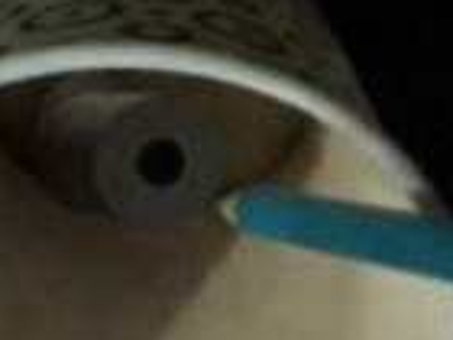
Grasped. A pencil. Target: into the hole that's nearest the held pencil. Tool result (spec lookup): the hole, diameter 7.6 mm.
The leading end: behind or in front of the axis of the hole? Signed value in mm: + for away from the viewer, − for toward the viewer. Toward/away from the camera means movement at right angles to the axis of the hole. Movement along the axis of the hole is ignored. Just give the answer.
-2.5
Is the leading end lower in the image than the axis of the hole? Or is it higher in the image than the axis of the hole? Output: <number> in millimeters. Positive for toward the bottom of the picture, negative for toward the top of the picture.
4.8
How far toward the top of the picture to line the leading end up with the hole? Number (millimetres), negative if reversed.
4.8
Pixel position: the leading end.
(219, 203)
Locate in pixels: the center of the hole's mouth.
(161, 162)
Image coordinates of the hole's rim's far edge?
(184, 166)
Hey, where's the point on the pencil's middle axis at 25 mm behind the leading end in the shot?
(289, 217)
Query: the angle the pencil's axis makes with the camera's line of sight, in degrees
21
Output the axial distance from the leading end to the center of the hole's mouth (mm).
32.8
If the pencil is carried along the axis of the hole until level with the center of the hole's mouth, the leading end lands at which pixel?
(140, 190)
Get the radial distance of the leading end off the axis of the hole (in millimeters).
5.4
